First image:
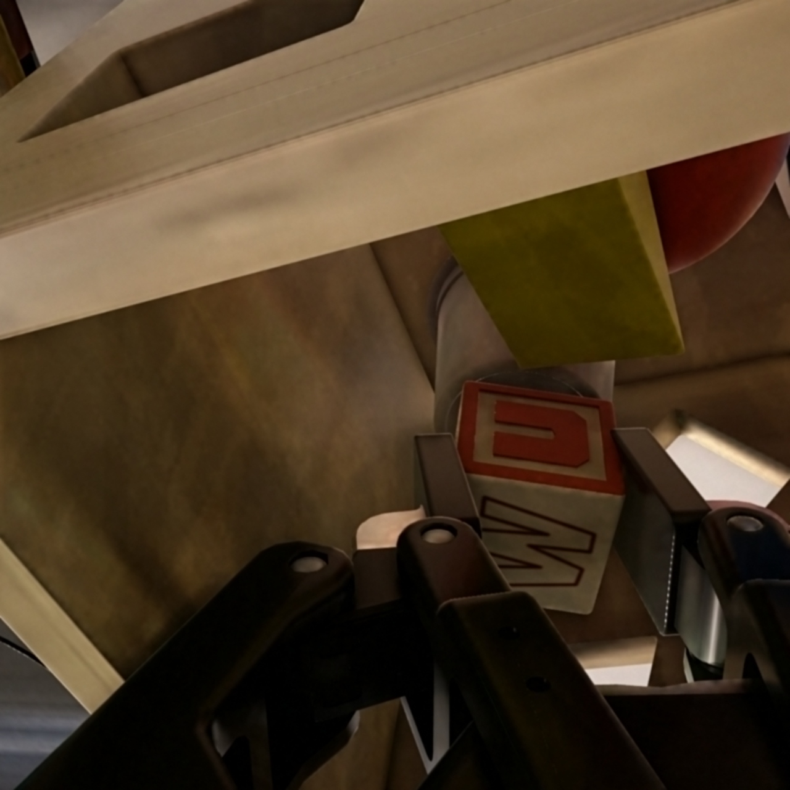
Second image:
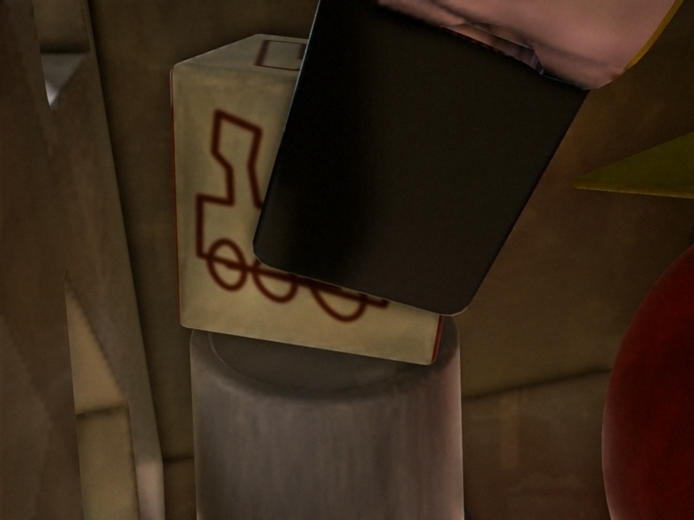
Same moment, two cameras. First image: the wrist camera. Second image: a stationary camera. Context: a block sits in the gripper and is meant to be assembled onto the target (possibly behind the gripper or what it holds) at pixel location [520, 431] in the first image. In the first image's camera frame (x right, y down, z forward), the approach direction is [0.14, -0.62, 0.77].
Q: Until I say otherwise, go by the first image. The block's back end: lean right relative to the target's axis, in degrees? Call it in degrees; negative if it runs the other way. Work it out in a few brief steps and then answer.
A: Leading end at (526, 448)
20 mm back along its center line: (526, 511)
If it were straight, that would be at (522, 518)
The difference has a component of 3.2 px right
At about 5.32 px/mm, that's 3.2 / 5.32 = 0.6 mm
Its back end leans asin(0.6 / 20) = 2° that way, so its leading end points left
Answer: 2
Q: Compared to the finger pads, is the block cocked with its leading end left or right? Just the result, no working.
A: right
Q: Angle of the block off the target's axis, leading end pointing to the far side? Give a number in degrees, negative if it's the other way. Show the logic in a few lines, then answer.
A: If it were straight, the block would be seen about 42° from end-on
It's seen about 36° from end-on
Its back end leans 42 - 36 = 6° to the near side, so its leading end points to the far side
Answer: 6
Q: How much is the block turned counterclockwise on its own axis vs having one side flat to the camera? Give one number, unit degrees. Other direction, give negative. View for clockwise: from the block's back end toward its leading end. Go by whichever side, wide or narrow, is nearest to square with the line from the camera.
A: -9
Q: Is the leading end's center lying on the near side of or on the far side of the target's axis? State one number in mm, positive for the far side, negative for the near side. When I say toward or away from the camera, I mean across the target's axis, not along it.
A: -0.4
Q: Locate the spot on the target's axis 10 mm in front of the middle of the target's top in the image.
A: (518, 463)
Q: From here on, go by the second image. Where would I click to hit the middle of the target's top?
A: (325, 320)
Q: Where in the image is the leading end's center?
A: (326, 289)
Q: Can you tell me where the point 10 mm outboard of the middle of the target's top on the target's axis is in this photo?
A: (323, 255)
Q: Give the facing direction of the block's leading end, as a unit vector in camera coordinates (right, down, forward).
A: [-0.09, 0.90, 0.44]
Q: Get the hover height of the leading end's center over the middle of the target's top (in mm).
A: 5.7 mm
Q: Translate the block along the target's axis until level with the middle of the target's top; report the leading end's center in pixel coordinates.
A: (327, 326)
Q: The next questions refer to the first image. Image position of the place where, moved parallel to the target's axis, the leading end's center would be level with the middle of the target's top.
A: (527, 431)
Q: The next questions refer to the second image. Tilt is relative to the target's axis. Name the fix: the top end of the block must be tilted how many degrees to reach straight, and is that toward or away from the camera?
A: 2 degrees away from the camera
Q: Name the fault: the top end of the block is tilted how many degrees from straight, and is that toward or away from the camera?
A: 2 degrees toward the camera
